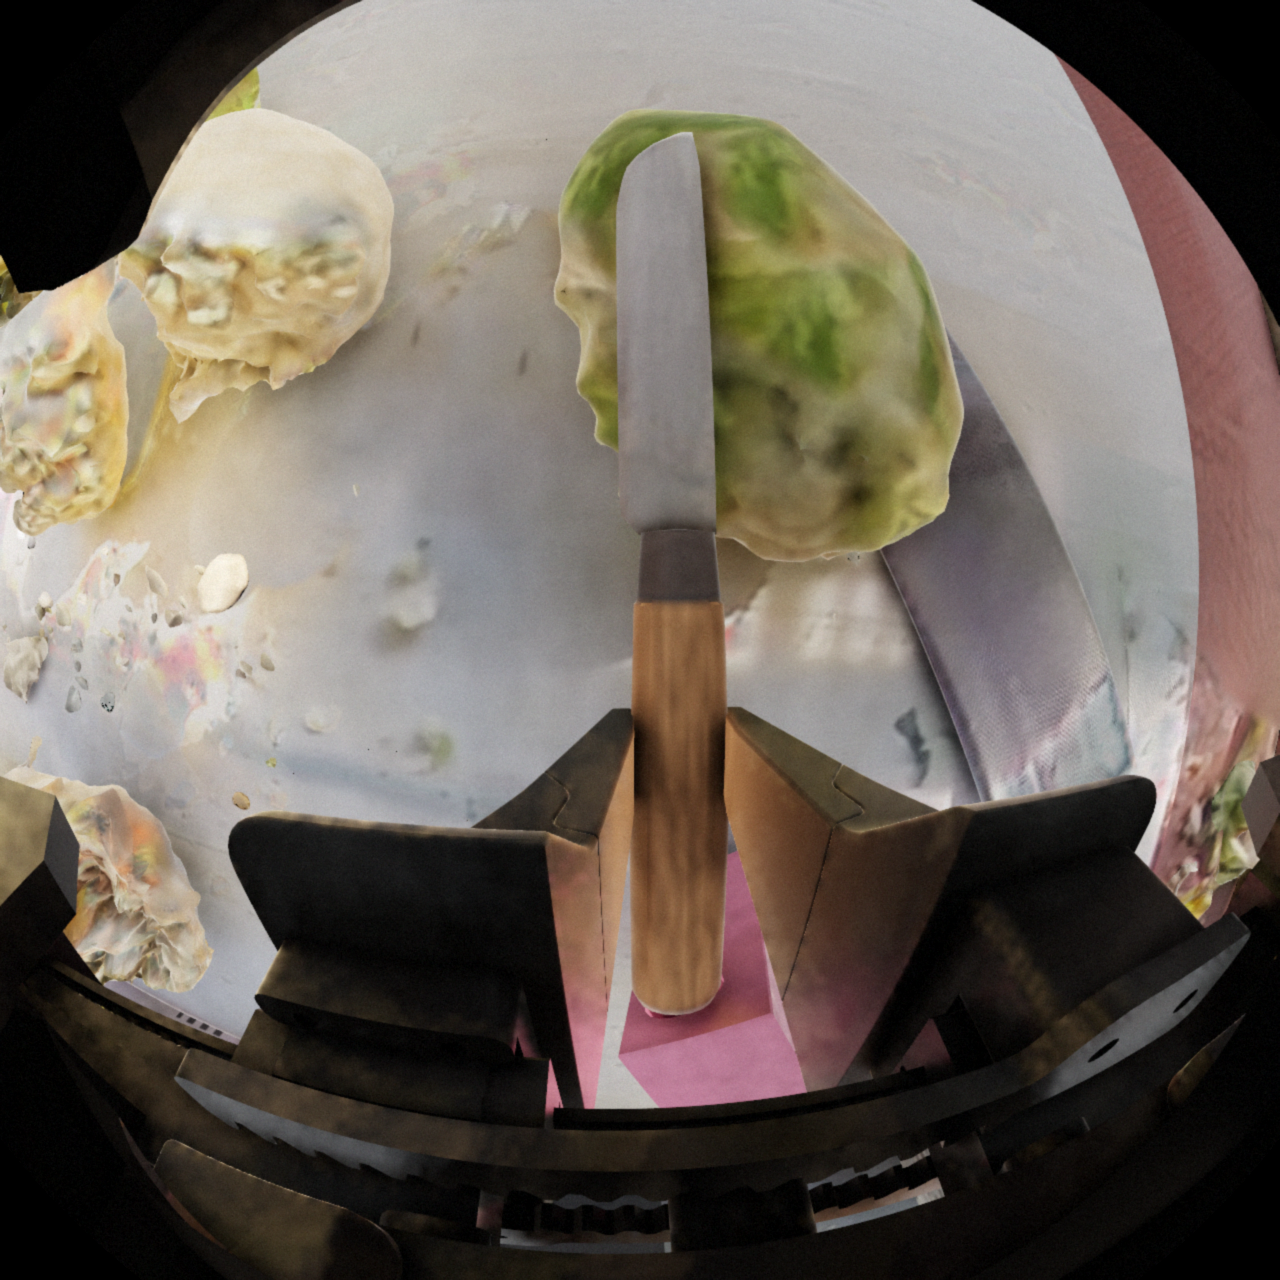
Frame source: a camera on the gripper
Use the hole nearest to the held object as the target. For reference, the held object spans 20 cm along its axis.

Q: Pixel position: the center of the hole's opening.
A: (683, 993)
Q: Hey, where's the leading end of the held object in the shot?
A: (675, 998)
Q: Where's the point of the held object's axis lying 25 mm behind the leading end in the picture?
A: (677, 923)
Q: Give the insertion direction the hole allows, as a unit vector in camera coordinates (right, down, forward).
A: [0.44, 0.90, 0.04]
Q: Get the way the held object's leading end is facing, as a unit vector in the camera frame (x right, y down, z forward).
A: [0.02, 0.99, 0.15]
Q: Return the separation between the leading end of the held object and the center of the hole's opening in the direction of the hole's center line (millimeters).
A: 4.7
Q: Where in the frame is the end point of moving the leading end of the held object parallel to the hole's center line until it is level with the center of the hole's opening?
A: (683, 1010)
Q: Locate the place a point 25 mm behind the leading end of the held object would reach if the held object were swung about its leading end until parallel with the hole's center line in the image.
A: (630, 926)
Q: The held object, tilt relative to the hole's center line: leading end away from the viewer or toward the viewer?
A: away
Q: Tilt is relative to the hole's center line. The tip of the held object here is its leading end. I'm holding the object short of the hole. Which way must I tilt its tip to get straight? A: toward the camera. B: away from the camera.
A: A
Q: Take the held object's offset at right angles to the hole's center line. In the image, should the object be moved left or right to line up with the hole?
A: Right
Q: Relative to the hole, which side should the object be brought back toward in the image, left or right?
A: Right
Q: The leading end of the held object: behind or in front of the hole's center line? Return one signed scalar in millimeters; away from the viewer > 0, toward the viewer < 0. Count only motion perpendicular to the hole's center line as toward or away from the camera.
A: -6.5
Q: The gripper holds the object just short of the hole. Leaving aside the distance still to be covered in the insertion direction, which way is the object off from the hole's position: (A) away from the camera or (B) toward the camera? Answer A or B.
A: B
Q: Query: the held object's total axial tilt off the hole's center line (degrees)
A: 26
